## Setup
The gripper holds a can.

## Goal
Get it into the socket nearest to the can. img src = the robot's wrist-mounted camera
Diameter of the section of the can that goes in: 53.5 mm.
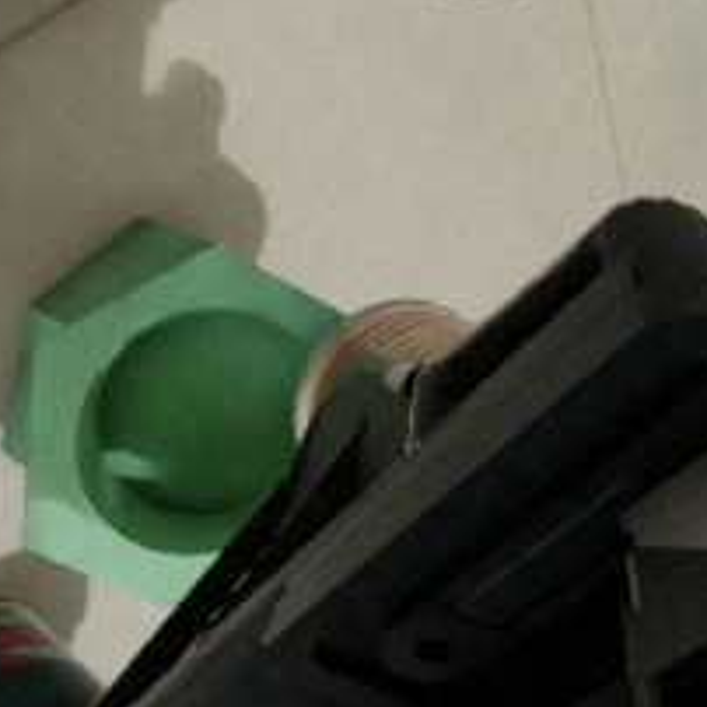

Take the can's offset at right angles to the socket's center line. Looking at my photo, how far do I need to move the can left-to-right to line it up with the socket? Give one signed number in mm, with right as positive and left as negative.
-46 mm
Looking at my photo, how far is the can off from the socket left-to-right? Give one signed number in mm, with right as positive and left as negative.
+46 mm
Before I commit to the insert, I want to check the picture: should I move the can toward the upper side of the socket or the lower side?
Move it toward the lower side in the picture.
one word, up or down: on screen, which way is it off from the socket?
up
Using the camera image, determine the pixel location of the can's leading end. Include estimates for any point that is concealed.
[399, 403]
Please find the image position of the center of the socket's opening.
[209, 428]
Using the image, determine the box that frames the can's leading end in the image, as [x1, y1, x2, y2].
[293, 298, 494, 510]
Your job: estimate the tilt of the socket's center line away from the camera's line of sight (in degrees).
11.9°
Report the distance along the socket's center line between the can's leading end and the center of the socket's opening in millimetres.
Hard to tell from nearly end-on: about 0 to 16 mm. A look from the side would settle it.
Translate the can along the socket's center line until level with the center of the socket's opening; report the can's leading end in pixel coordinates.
[395, 400]
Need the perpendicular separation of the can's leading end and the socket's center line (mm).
46 mm
